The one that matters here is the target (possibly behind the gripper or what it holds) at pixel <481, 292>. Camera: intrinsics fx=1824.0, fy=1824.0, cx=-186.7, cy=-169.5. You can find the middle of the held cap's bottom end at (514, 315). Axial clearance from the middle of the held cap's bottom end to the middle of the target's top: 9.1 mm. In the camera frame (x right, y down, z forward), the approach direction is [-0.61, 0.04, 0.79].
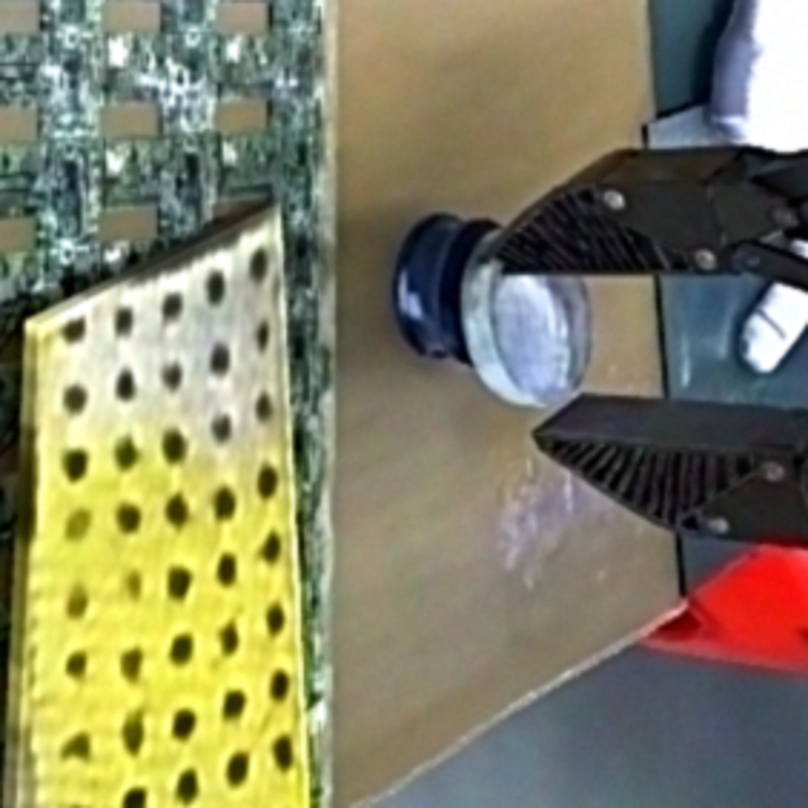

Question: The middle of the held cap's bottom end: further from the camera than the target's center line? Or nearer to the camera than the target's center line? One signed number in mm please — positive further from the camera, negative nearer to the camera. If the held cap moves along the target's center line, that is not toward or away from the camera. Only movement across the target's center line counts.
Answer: 2.2
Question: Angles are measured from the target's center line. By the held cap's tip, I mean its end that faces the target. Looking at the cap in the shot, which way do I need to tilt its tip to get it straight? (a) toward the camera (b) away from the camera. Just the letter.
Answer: a
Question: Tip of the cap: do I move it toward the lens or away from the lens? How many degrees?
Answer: Toward the lens, 4°
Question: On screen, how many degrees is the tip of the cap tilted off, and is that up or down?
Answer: 9°, down
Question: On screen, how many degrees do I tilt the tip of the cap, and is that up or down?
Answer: 9°, up
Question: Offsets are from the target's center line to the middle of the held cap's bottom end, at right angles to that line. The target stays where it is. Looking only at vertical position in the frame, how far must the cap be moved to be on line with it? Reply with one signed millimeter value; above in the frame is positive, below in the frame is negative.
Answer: +4.5 mm
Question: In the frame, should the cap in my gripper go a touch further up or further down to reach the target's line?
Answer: up
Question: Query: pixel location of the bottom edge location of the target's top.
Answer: (473, 368)
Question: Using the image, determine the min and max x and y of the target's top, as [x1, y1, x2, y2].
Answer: [438, 217, 521, 366]
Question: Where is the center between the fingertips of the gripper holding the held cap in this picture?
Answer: (513, 315)
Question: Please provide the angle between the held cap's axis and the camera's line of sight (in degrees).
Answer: 56°
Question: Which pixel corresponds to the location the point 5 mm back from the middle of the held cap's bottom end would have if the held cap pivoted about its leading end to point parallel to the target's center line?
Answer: (531, 318)
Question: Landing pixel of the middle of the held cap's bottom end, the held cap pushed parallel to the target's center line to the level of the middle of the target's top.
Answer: (483, 309)
